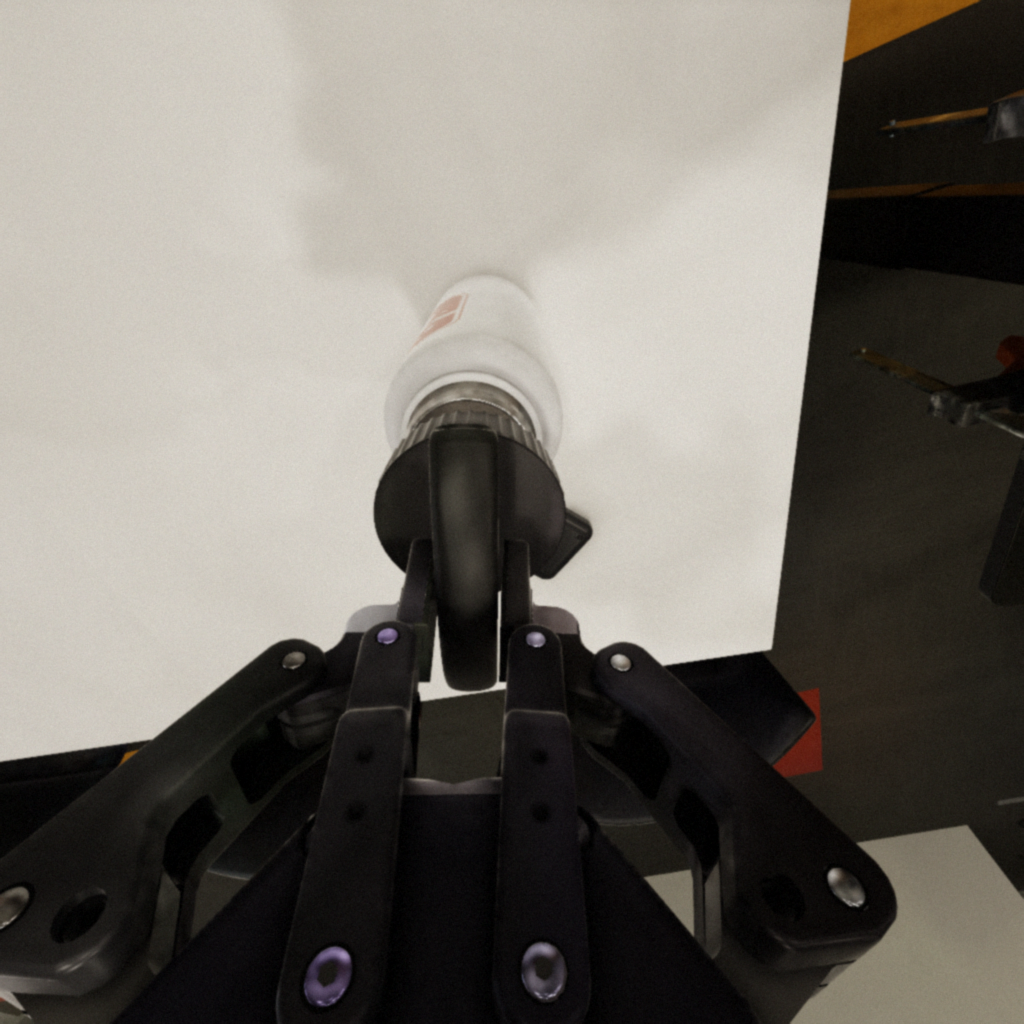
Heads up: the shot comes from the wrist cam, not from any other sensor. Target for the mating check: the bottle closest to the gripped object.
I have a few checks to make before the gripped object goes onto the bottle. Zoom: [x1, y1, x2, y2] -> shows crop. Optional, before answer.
[320, 340, 760, 780]
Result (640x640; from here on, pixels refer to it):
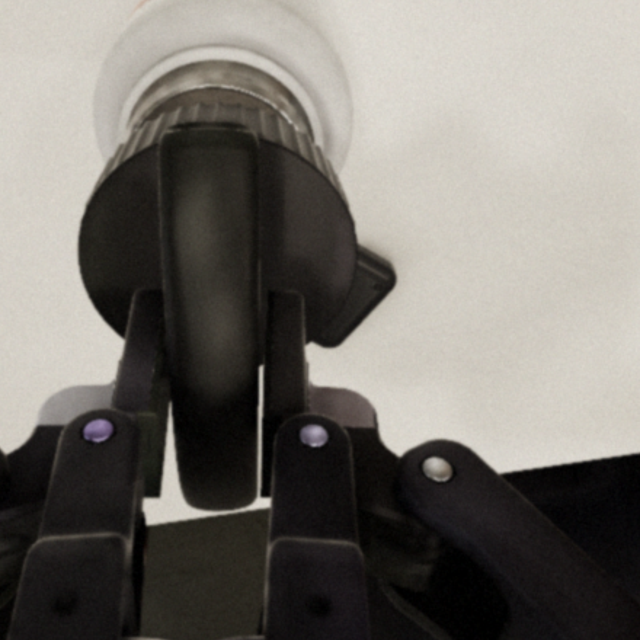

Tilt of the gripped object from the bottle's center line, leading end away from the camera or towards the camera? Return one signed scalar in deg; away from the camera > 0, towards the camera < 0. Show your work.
If it were straight, the gripped object would be seen about 31° from end-on
It's seen about 28° from end-on
Its rear end leans 31 - 28 = 3° towards the camera, so its leading end points away from the camera
So: 3

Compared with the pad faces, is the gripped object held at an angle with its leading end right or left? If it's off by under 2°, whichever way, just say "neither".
neither

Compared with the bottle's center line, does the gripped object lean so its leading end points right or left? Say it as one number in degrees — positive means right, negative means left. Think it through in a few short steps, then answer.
Leading end at [221, 221]
50 mm back along its center line: [216, 333]
If it were straight, that would be at [208, 343]
The difference has a component of 6.5 px right
At about 4.73 px/mm, that's 6.5 / 4.73 = 1.4 mm
Its rear end leans asin(1.4 / 50) = 2° that way, so its leading end points left
So: -2
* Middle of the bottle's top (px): [217, 174]
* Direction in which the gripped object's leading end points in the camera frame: [-0.05, -0.51, 0.86]
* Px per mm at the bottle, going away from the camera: 2.9
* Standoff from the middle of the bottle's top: 26.8 mm
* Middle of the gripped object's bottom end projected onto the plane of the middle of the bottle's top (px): [226, 176]
